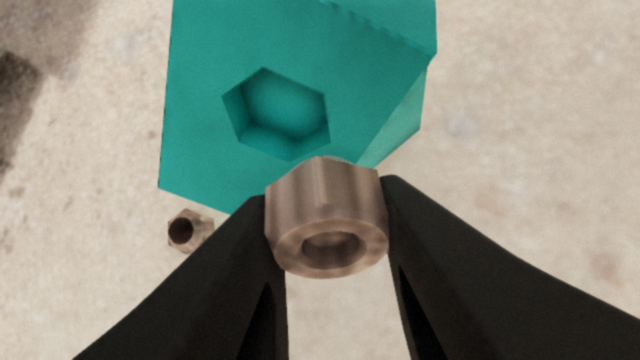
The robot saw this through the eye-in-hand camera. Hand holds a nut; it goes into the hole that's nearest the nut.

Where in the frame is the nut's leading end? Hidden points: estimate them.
[323, 180]
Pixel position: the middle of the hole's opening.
[277, 120]
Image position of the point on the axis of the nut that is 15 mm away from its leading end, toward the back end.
[330, 249]
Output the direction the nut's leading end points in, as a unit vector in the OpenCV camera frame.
[-0.08, -0.74, 0.66]
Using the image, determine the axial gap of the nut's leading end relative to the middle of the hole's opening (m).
0.0201 m
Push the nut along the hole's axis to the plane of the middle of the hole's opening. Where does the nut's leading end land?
[339, 113]
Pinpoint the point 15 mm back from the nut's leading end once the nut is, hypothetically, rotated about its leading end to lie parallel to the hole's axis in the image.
[306, 248]
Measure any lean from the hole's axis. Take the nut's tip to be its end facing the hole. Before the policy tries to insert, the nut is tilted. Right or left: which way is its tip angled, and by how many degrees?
Left, 14 degrees
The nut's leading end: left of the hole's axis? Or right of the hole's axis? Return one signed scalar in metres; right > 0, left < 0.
0.0129
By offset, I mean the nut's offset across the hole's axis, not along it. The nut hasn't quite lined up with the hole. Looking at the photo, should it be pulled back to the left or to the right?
It should be pulled back to the left.
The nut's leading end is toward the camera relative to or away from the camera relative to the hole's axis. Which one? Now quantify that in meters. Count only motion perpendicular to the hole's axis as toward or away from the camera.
toward, 0.0078 m
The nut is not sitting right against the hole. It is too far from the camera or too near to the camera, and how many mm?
Too near to the camera, by 7.8 mm.
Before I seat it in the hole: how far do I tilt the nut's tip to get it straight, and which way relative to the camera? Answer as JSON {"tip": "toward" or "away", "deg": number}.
{"tip": "toward", "deg": 5}
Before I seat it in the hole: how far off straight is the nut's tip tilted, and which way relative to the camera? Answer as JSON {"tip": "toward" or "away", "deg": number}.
{"tip": "away", "deg": 5}
